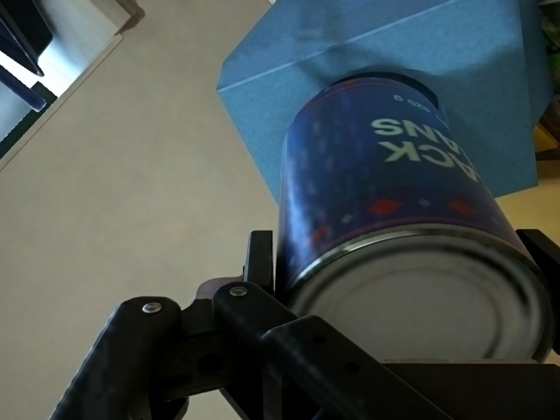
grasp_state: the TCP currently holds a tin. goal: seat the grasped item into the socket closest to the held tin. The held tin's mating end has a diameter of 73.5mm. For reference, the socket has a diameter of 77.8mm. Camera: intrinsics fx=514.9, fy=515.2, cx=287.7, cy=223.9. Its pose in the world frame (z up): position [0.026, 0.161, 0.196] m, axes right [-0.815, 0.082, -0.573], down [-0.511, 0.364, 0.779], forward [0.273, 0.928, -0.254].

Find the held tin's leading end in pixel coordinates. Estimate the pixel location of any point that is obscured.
(364, 158)

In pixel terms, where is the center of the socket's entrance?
(370, 144)

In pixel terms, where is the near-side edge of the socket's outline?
(356, 74)

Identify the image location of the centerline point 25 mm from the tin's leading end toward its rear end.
(370, 185)

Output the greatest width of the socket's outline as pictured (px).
158

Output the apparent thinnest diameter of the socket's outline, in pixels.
131

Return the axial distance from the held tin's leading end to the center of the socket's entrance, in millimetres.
29

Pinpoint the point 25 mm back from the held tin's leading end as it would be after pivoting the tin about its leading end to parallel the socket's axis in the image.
(370, 192)

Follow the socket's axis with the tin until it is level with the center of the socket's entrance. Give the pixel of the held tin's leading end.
(357, 124)

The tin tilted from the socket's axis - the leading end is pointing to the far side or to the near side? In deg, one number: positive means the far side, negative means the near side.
8

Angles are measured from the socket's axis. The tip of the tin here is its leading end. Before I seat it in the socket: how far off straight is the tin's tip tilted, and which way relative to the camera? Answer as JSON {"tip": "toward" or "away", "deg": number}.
{"tip": "away", "deg": 8}

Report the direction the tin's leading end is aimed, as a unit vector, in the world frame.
[0.50, 0.58, -0.65]

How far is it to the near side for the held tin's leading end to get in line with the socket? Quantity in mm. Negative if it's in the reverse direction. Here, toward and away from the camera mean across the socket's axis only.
-13

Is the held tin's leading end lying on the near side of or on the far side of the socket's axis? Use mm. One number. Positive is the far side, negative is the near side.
-13

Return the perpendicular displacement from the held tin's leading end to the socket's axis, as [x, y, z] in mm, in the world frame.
[-8.3, 10.8, 0.8]

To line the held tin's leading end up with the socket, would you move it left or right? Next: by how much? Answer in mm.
4 mm right

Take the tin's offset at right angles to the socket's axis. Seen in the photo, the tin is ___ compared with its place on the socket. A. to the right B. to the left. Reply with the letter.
B

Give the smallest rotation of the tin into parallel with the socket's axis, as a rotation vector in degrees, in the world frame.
[-7, 0, -5]

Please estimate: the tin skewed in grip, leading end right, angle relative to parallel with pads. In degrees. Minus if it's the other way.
1

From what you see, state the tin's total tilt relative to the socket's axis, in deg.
8
